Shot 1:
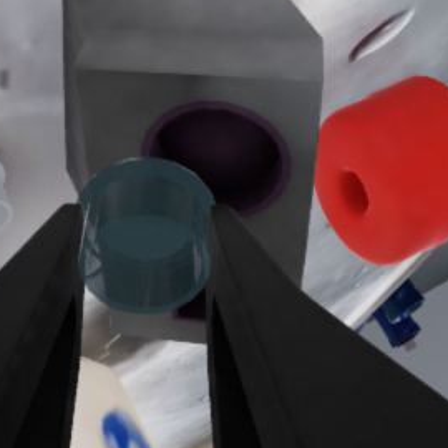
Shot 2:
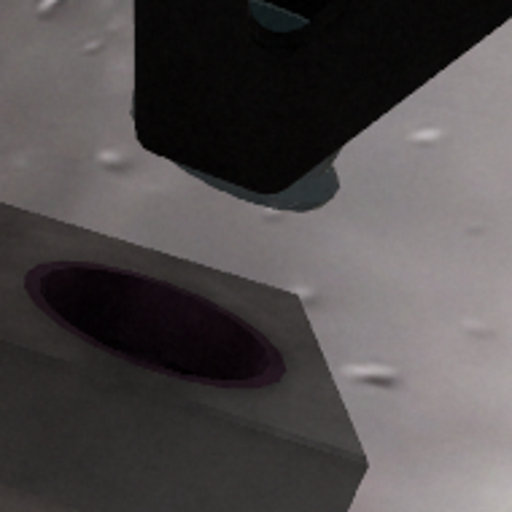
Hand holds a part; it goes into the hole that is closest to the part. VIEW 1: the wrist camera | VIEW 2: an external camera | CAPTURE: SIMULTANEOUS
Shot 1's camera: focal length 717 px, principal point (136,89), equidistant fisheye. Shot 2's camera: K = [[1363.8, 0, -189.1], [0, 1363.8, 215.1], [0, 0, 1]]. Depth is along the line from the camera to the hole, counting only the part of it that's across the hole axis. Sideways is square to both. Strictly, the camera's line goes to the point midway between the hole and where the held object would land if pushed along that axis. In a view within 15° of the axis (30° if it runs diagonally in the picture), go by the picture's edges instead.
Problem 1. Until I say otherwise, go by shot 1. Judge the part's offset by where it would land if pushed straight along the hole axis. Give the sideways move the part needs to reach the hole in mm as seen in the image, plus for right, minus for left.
+9.3 mm
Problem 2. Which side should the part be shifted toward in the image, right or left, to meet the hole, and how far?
Right, 9.3 mm
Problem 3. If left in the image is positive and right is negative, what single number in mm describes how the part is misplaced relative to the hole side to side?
+9.3 mm
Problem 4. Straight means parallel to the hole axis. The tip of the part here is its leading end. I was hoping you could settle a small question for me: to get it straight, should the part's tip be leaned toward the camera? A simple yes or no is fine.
Yes
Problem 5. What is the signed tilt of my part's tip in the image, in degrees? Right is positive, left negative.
-9°
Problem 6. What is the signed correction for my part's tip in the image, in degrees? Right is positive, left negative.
9°
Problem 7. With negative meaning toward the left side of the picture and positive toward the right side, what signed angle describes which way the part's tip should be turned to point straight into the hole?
+9°
